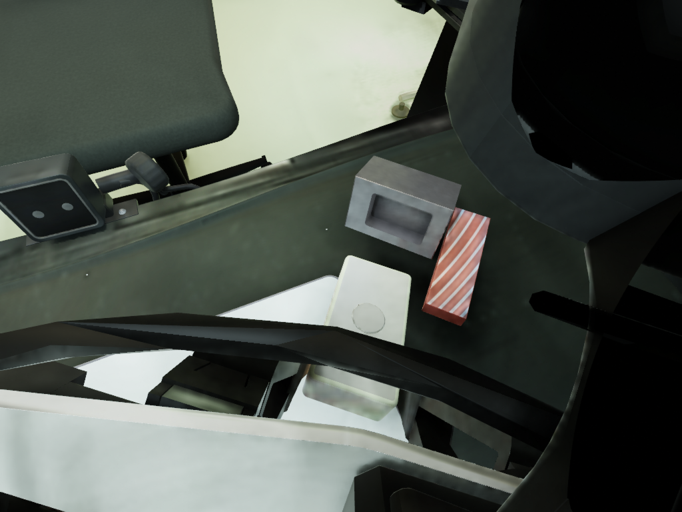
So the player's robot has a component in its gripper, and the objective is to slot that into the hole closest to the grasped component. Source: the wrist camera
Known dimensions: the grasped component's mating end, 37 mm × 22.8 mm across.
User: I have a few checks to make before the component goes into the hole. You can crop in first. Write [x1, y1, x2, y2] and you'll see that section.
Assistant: [190, 90, 560, 460]
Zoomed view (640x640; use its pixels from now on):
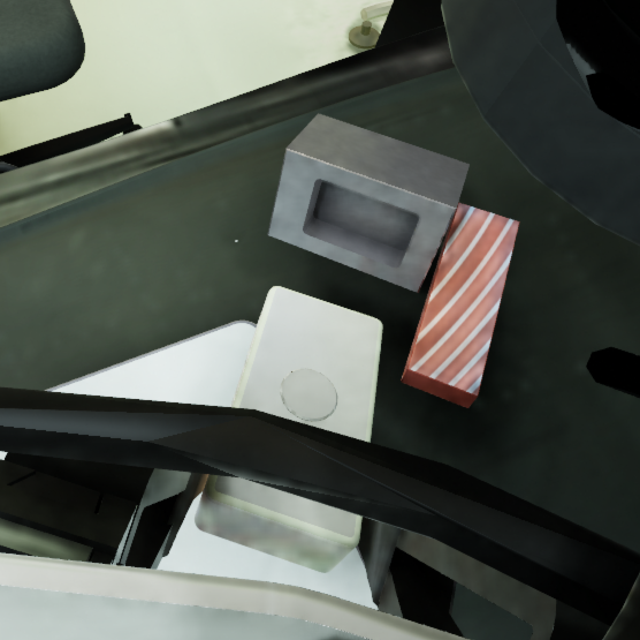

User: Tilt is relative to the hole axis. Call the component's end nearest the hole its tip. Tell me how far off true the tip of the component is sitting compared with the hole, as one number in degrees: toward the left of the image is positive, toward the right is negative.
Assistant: 10°

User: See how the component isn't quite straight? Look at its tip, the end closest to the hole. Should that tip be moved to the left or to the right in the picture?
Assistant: Right

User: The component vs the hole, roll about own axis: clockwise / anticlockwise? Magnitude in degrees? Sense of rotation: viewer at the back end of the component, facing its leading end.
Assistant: clockwise, 5°

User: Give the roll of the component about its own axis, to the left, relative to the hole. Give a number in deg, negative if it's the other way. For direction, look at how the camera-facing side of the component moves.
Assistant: -5

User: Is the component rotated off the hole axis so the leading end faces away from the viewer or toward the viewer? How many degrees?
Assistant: toward, 6°

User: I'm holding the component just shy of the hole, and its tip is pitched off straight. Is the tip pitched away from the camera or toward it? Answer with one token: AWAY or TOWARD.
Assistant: TOWARD

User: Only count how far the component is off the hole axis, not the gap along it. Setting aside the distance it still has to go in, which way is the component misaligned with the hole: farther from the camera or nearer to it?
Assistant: Farther

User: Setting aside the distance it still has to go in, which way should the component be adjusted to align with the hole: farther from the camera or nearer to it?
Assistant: Nearer

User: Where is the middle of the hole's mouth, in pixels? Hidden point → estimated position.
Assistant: [358, 224]

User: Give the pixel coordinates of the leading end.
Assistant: [319, 321]

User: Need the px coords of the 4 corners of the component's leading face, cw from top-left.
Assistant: [275, 280], [384, 318], [359, 358], [259, 324]

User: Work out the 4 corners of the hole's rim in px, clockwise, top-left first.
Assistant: [316, 177], [421, 215], [398, 269], [301, 232]

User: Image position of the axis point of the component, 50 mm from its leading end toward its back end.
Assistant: [285, 460]

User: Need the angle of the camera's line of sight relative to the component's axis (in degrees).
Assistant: 49°

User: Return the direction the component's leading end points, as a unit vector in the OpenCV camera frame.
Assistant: [0.24, -0.69, 0.68]

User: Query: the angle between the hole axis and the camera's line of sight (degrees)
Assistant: 32°

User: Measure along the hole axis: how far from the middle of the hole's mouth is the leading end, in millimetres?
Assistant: 37.4 mm

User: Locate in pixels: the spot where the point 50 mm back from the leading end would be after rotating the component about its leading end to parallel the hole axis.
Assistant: [260, 435]

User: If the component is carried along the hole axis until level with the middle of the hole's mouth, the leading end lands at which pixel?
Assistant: [350, 261]

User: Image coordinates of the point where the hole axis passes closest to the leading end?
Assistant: [326, 281]
